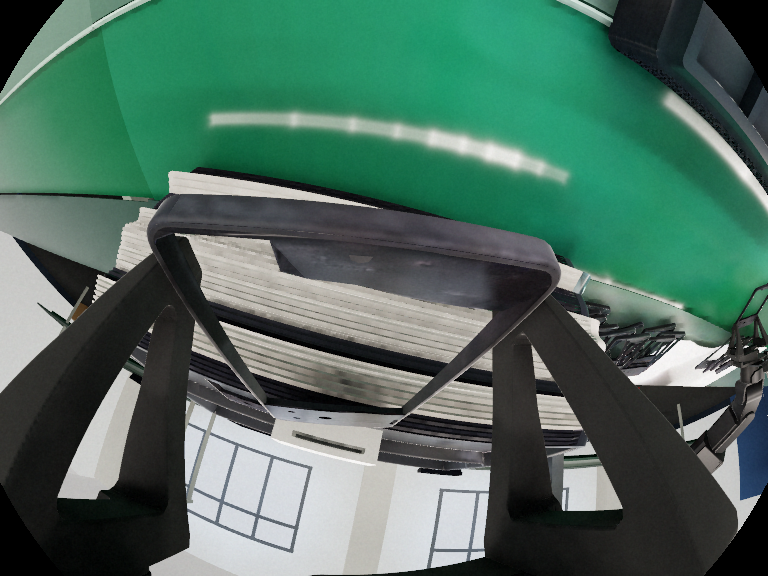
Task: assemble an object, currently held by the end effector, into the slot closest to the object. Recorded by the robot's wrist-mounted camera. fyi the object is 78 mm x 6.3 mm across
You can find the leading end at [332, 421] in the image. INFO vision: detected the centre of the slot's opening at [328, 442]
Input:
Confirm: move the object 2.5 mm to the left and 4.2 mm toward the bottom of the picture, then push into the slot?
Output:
No. Roll the object 11° clockwise, as seen from its tail end. Then make that move, and slide it straight in.
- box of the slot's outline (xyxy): [291, 429, 365, 454]
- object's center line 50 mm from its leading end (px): [335, 405]
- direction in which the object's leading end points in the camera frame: [-0.18, 0.57, 0.80]
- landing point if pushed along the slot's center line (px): [330, 439]
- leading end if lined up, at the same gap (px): [328, 426]
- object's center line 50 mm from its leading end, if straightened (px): [334, 405]
